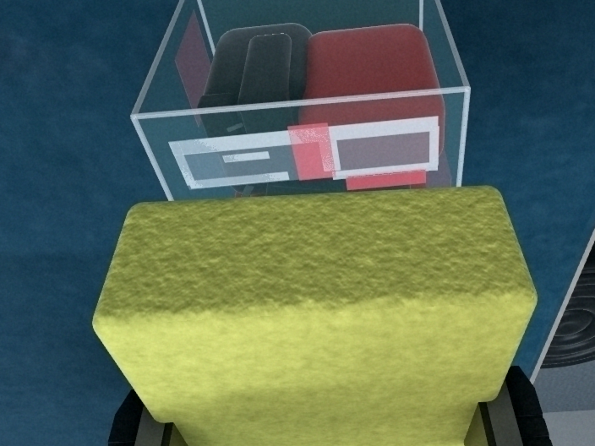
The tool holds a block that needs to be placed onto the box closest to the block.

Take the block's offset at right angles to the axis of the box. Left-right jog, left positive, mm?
1 mm
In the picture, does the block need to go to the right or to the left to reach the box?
It needs to go to the left.
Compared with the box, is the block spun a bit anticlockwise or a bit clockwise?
clockwise
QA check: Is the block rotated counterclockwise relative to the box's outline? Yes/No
No
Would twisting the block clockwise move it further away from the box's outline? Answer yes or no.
Yes
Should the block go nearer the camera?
No
